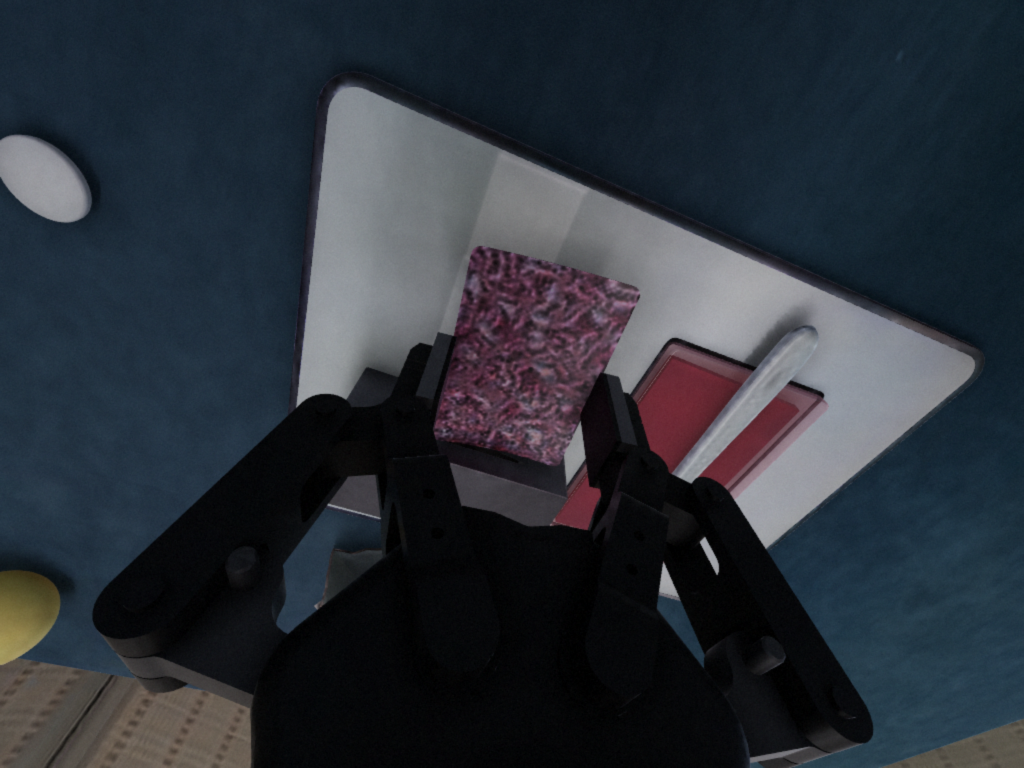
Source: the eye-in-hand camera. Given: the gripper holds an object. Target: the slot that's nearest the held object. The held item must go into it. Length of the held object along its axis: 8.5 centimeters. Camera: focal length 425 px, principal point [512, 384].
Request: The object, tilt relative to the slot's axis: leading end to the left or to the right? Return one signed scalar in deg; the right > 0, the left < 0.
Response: 5.4
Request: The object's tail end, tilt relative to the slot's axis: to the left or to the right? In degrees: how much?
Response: Left, 5.4°
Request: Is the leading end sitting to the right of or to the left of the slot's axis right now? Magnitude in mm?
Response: Right, 17.3 mm
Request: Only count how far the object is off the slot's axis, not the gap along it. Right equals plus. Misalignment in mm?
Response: 17.3 mm
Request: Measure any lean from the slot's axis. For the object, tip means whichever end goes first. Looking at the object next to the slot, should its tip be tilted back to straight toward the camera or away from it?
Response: Its tip should be tilted back toward the camera.
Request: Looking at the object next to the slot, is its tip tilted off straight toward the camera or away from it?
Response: Its tip is tilted off away from the camera.
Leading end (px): [496, 451]
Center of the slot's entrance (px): [456, 440]
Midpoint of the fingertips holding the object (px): [522, 379]
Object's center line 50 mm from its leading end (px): [528, 357]
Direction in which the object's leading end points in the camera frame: [-0.26, 0.77, 0.58]
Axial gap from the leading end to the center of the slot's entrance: 3.3 mm
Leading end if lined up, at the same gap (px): [458, 435]
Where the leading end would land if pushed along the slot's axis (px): [493, 457]
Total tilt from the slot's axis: 6.4°
